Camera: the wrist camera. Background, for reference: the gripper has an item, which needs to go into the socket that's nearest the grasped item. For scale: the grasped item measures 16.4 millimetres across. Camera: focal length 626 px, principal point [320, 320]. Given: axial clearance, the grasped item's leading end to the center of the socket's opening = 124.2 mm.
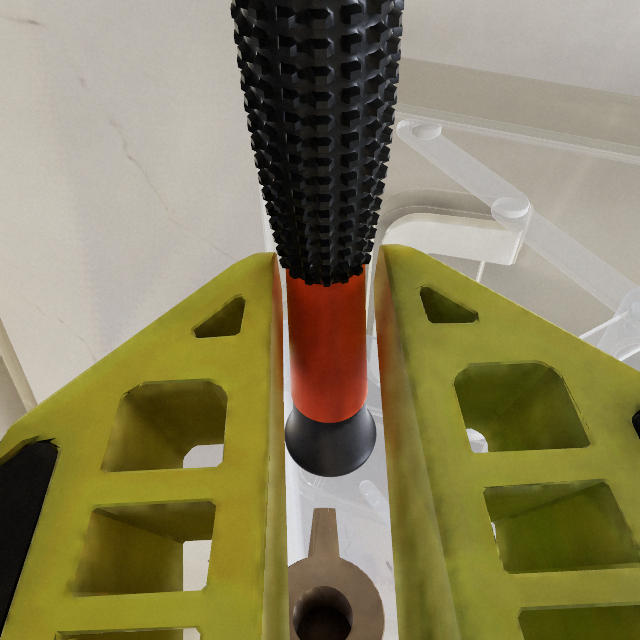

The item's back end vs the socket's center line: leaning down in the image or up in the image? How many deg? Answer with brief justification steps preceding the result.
Leading end at [330, 436]
50 mm back along its center line: [324, 242]
If it were straight, that would be at [325, 226]
The difference has a component of 15.6 px down in the image
At about 5.78 px/mm, that's 15.6 / 5.78 = 2.7 mm
Its back end leans asin(2.7 / 50) = 3° that way, so its leading end points up in the image
Answer: 3° down
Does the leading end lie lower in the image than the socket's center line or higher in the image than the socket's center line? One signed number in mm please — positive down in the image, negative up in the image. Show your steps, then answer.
Leading end at [330, 436], socket at [322, 617]
Gap along the axis ≈ 124.2 mm
Pushed straight in, it lands at [335, 622]
Its miss has a component of 5.8 px down in the image
Scale that way ≈ 3.23 px/mm
Offset = 5.8 / 3.23 = 1.8 mm
Answer: 1.8
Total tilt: 3°
